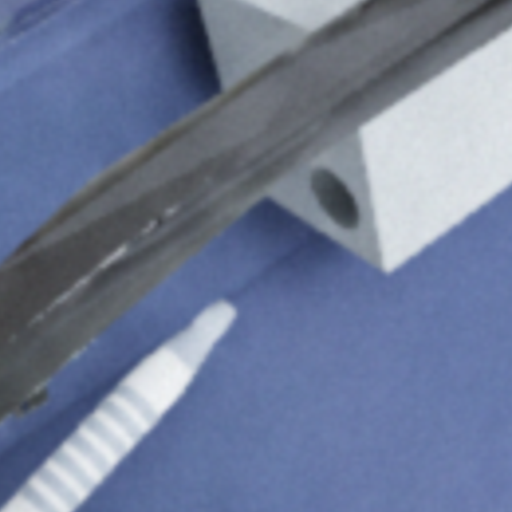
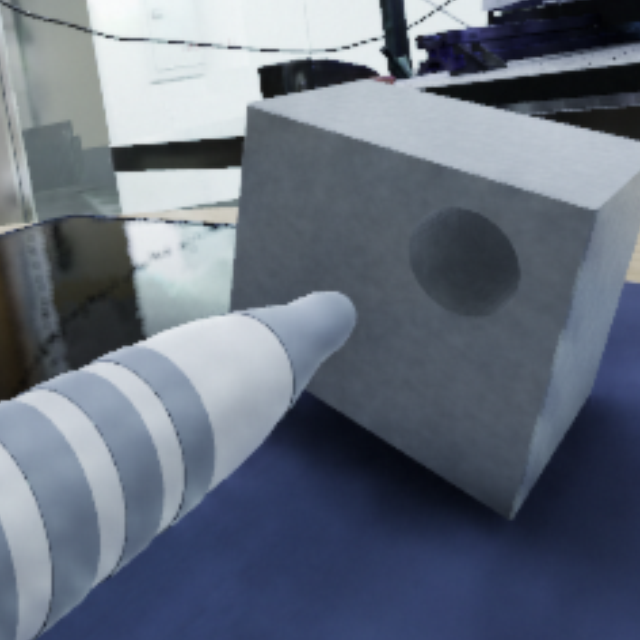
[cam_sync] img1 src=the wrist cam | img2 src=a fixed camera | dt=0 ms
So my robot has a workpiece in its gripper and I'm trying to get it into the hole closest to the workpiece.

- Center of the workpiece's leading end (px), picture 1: (229, 305)
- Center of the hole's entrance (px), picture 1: (334, 199)
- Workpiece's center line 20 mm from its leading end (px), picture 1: (155, 384)
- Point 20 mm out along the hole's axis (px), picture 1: (250, 258)
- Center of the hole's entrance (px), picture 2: (460, 262)
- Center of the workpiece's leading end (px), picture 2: (338, 311)
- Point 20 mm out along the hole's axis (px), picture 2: (376, 323)
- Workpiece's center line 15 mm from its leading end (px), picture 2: (241, 371)
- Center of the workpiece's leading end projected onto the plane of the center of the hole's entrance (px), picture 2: (476, 222)
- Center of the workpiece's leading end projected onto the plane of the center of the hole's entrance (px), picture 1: (355, 214)
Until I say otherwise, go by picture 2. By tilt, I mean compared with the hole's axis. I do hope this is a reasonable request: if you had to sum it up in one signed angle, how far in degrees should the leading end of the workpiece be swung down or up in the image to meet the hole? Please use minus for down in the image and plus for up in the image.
+8°
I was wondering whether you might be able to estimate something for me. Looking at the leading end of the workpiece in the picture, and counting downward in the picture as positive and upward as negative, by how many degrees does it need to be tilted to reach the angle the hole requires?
-8°
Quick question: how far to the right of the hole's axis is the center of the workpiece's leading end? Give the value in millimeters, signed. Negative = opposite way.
+1.4
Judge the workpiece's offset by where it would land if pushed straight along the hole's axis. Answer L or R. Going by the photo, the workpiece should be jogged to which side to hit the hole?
L
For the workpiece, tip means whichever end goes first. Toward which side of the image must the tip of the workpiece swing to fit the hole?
Right
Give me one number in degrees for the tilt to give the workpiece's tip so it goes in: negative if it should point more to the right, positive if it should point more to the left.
-7°
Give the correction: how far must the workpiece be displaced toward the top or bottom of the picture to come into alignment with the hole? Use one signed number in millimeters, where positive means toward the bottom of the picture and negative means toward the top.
+5.6 mm
